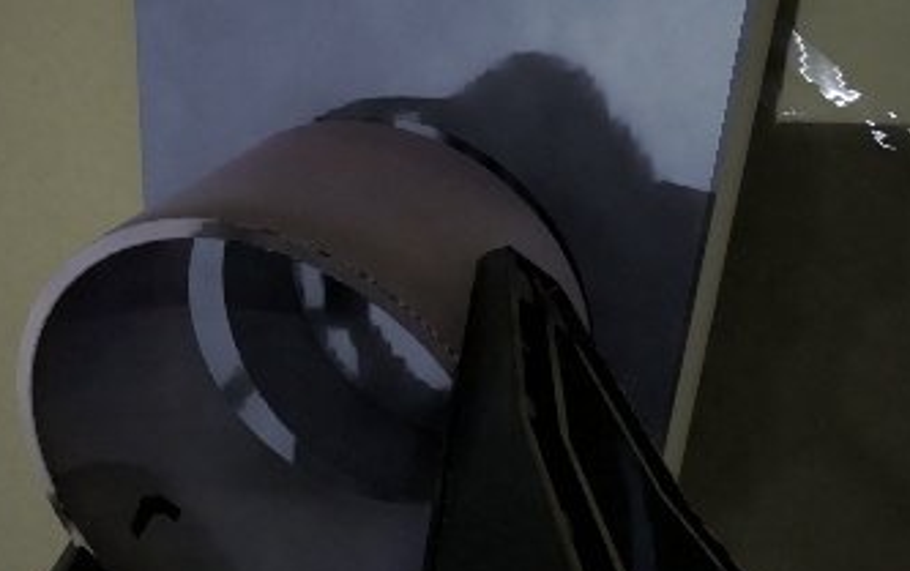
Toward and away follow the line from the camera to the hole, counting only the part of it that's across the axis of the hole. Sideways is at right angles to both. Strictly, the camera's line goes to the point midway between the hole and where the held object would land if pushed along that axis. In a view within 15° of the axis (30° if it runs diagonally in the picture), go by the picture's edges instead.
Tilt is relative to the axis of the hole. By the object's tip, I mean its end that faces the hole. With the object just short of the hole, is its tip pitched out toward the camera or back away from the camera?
Back away from the camera

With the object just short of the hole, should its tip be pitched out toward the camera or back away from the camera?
Out toward the camera

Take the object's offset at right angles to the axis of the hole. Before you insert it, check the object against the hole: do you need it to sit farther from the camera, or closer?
Farther

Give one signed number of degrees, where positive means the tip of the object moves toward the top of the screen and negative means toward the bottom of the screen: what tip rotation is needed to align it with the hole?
-7

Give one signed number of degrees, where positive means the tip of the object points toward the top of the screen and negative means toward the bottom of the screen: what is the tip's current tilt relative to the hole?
7

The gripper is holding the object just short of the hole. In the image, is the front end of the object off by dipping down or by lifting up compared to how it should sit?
up
